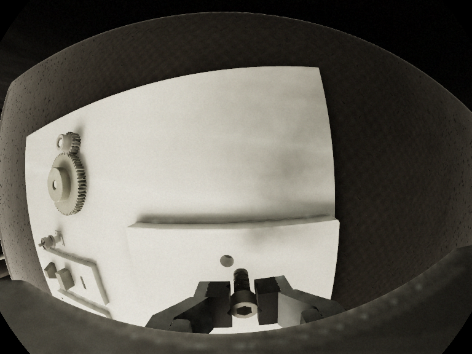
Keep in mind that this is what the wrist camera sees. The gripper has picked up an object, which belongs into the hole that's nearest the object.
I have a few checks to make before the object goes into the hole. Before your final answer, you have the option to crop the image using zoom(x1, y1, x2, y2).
zoom(180, 230, 280, 330)
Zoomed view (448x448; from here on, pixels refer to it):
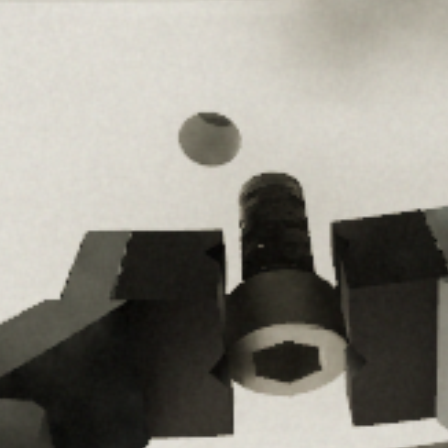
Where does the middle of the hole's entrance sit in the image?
(209, 139)
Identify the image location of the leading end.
(270, 193)
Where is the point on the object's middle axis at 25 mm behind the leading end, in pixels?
(285, 339)
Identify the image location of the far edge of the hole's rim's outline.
(205, 165)
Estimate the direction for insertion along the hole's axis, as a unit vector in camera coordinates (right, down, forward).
[0.08, -0.02, 1.00]
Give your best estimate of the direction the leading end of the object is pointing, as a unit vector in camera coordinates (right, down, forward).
[-0.04, -0.18, 0.98]
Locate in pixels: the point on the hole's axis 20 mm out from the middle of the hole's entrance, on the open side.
(189, 209)
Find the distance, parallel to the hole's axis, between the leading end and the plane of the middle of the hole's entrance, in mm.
16.2 mm
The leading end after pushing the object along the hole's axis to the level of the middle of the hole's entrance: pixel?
(276, 137)
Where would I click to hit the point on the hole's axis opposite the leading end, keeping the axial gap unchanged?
(194, 194)
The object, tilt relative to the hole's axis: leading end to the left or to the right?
left
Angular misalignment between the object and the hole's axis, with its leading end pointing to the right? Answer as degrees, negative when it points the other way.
-8
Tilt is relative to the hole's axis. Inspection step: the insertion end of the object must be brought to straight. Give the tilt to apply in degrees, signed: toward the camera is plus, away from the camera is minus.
-8°
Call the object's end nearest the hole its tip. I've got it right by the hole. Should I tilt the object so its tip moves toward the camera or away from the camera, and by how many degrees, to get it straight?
Tip away from the camera, 8°
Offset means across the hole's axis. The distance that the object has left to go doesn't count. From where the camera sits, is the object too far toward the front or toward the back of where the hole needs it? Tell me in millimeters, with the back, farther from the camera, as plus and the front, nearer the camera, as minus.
-2.4 mm
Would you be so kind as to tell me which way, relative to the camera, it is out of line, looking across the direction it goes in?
Toward the camera
